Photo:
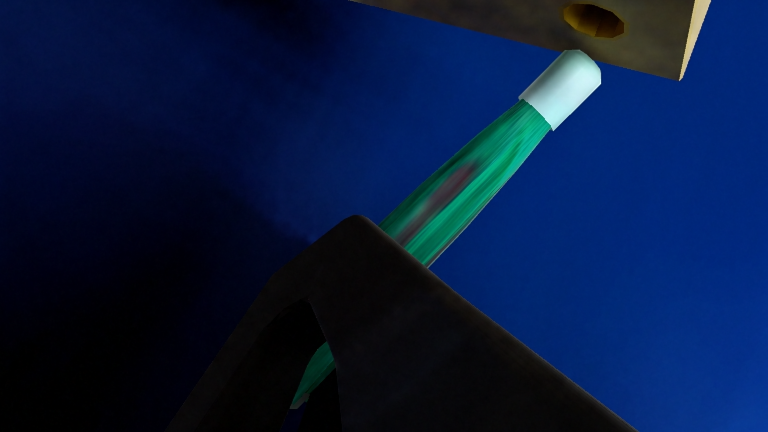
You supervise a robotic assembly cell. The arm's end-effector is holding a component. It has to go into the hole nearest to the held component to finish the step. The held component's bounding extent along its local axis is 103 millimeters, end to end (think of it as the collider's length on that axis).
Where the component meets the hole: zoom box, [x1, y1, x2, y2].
[360, 0, 690, 330]
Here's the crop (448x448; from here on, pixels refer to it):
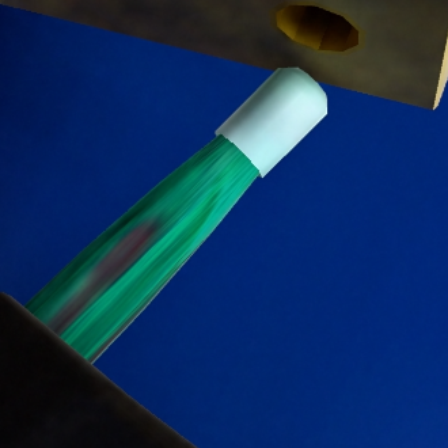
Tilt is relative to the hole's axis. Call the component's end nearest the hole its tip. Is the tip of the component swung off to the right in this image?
Yes.
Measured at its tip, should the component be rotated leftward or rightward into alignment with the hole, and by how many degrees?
Leftward, 24°
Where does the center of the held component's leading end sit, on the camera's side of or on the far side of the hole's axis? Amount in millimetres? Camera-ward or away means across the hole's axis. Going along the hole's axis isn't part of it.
5 mm to the far side
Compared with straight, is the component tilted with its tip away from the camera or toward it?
It's tilted with its tip toward the camera.
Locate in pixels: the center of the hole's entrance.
(316,28)
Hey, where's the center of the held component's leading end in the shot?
(311,81)
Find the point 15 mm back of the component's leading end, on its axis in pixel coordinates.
(180,212)
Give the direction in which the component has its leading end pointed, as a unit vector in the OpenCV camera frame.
[0.70, -0.70, -0.10]
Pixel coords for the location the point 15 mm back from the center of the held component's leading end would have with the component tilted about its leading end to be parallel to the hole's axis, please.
(246,248)
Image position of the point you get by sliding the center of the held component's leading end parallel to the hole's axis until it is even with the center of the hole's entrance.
(319,61)
